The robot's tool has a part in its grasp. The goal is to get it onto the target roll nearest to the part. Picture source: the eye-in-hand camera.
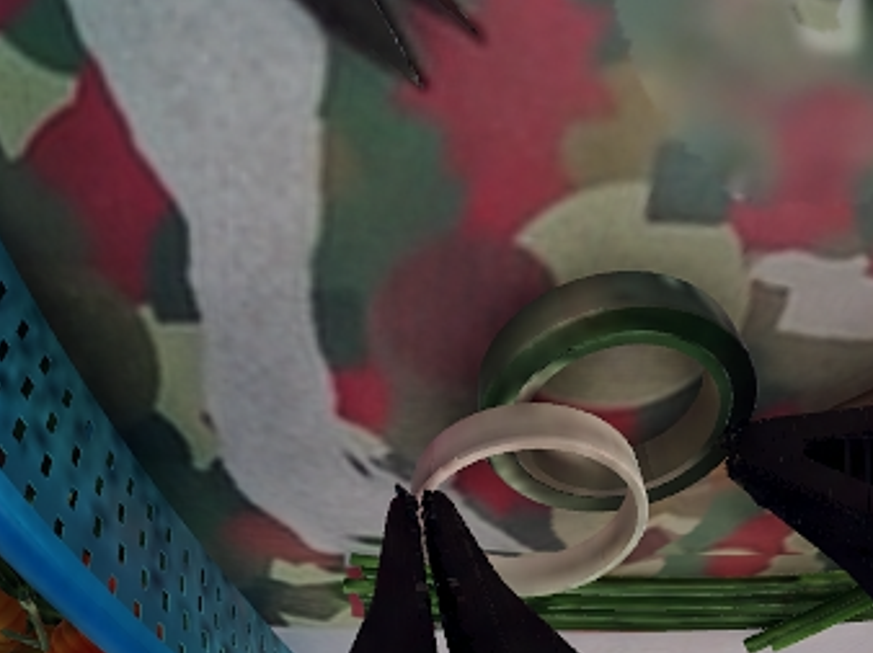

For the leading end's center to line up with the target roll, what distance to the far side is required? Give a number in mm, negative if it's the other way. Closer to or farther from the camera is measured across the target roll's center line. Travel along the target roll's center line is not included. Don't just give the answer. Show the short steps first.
Leading end at x=526, y=492, target roll at x=623, y=424
Gap along the axis ≈ 9.0 mm
Pushed straight on, it lands at x=522, y=462
Its miss has a component of 18.4 px to the far side
Scale that way ≈ 3.08 px/mm
Offset = 18.4 / 3.08 = 6.0 mm
Answer: -6.0

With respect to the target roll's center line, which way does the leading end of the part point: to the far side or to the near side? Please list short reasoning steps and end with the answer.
Leading end at x=526, y=492
10 mm back along its center line: x=529, y=527
If it were straight, that would be at x=530, y=529
The difference has a component of 2.2 px to the near side
At about 2.89 px/mm, that's 2.2 / 2.89 = 0.8 mm
Its tail end leans asin(0.8 / 10) = 5° that way, so its leading end points to the far side
Answer: far side

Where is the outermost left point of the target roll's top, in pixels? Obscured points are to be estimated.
x=481, y=450

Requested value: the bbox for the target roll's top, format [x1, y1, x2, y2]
[479, 305, 757, 514]

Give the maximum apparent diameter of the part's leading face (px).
229 px

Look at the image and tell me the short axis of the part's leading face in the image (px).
158 px

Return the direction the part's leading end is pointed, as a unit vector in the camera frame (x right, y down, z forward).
[-0.05, -0.57, 0.82]

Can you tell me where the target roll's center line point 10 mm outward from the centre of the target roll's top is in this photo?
x=632, y=458
